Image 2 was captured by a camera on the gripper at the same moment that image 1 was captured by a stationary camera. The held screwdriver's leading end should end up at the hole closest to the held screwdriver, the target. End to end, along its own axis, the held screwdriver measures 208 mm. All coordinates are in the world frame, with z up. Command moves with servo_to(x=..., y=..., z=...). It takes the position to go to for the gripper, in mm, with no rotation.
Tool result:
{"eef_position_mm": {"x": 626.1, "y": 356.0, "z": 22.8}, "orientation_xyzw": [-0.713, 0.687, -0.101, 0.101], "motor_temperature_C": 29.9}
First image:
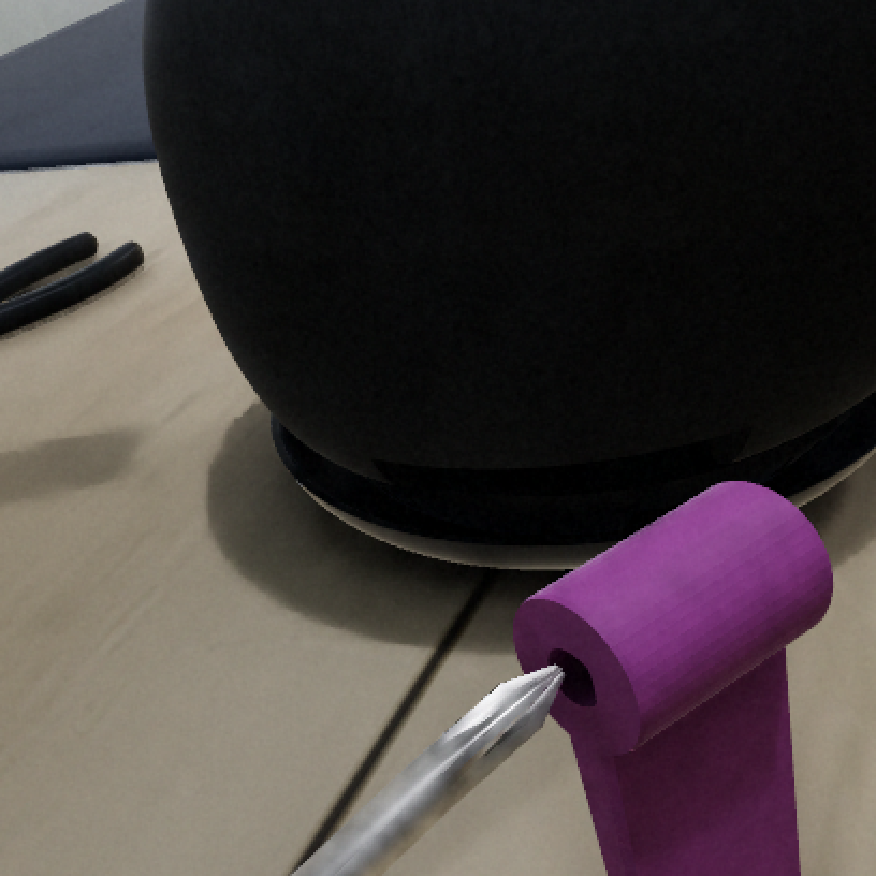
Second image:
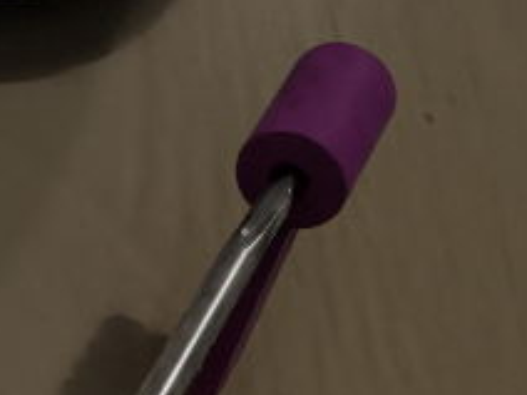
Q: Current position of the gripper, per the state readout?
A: {"x": 626.1, "y": 356.0, "z": 22.8}
